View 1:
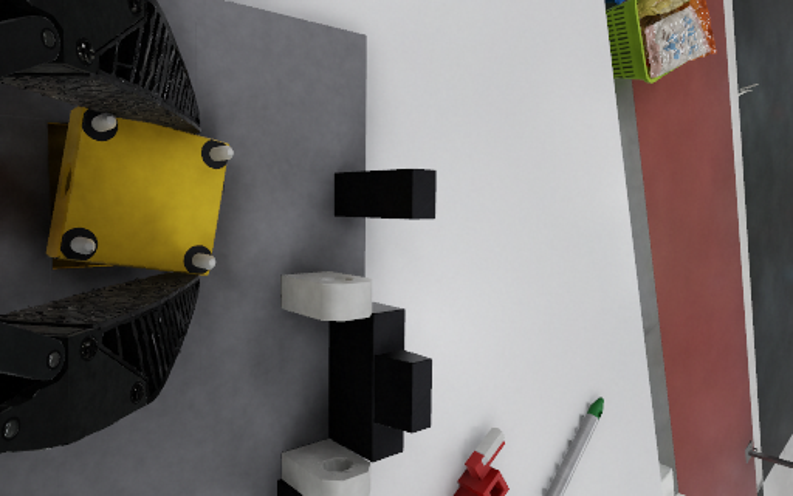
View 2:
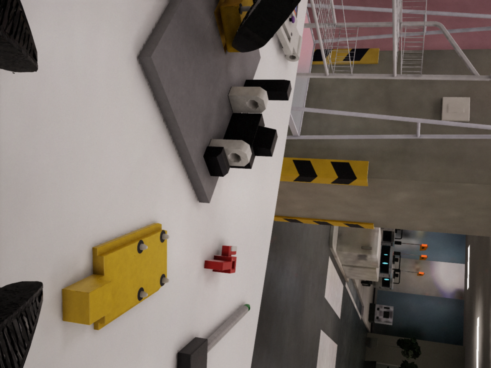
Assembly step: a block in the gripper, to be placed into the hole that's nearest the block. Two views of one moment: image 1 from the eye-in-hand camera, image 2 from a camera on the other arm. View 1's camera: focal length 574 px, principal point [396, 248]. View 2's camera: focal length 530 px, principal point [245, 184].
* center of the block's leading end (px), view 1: [133, 196]
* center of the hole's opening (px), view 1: [128, 197]
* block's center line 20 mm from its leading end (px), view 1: [153, 196]
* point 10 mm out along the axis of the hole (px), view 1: [137, 197]
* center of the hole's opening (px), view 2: [226, 19]
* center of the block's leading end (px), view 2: [230, 20]
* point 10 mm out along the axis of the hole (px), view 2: [236, 19]
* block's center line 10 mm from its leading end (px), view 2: [239, 19]
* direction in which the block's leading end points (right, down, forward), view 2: [-0.95, -0.06, 0.29]
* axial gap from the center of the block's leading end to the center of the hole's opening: 3.5 mm
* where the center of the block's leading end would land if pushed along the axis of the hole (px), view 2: [226, 20]
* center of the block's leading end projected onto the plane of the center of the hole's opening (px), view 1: [130, 196]
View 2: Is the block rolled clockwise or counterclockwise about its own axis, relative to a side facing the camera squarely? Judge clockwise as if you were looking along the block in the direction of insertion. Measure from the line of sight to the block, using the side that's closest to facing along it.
counterclockwise
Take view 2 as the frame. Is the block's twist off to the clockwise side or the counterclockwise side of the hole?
clockwise
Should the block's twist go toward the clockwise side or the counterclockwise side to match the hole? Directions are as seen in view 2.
counterclockwise
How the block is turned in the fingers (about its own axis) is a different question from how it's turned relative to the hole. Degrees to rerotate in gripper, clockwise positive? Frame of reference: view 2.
-9.0°
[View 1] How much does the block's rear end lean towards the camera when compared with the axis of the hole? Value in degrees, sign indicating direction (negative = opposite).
-0.6
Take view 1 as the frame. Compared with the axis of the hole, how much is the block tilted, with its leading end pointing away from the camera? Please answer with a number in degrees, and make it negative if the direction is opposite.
-0.6
